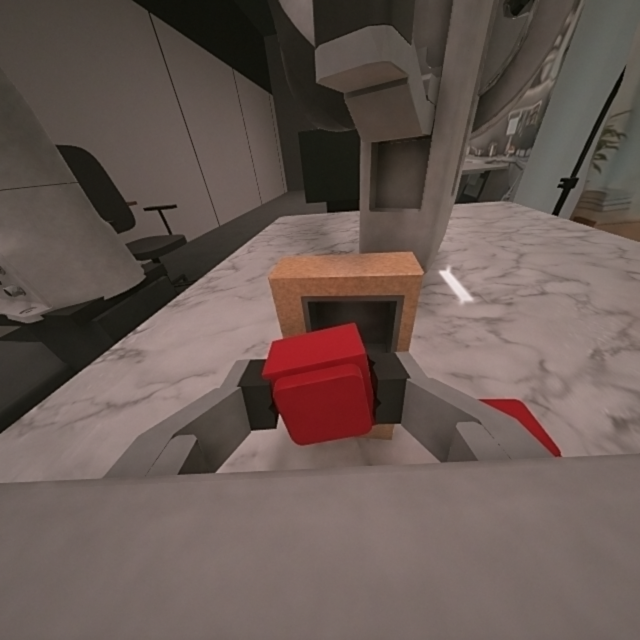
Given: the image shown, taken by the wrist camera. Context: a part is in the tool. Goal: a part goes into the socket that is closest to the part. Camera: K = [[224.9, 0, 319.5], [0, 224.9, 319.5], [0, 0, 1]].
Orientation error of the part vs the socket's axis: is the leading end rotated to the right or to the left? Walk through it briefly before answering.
Leading end at (322, 365)
20 mm back along its center line: (324, 404)
If it were straight, that would be at (314, 410)
The difference has a component of 9.5 px to the right
At about 3.07 px/mm, that's 9.5 / 3.07 = 3.1 mm
Its rear end leans asin(3.1 / 20) = 9° that way, so its leading end points to the left
Final answer: Left

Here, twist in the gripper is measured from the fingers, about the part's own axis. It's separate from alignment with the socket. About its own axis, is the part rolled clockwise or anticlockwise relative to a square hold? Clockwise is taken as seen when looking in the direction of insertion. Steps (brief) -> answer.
Across its leading end, its midline runs from (284, 372) to (361, 356)
Square in the fingers, that would run from (282, 367) to (361, 362)
So it's rolled about 11° anticlockwise
Final answer: Anticlockwise

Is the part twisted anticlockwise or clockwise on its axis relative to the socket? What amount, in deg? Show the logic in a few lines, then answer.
Across its leading end, its midline runs from (284, 372) to (361, 356)
Matched to the socket, that would run from (283, 368) to (361, 361)
So it's rolled about 9° anticlockwise
Final answer: Anticlockwise, 9°

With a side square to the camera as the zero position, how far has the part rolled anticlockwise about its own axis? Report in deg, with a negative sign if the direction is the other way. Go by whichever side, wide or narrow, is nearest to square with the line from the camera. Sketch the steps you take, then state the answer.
Across its leading end, its midline runs from (284, 372) to (361, 356)
Square to the camera, that would run from (282, 367) to (361, 362)
So it's rolled about 10° anticlockwise
Final answer: +10

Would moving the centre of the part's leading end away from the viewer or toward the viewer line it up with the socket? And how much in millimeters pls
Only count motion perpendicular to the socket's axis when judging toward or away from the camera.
Toward, 6.0 mm

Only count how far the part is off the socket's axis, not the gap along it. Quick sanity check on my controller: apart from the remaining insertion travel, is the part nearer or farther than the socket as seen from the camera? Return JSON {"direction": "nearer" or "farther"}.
{"direction": "farther"}

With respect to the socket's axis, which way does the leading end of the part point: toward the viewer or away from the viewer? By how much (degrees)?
Away, 10°

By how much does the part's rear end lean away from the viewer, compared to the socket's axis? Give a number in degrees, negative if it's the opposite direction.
-10
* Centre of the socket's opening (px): (351, 335)
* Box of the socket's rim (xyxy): [307, 300, 397, 364]
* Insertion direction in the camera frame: [0.13, -0.59, 0.80]
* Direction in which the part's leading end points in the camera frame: [-0.03, -0.45, 0.89]
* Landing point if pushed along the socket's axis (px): (326, 343)
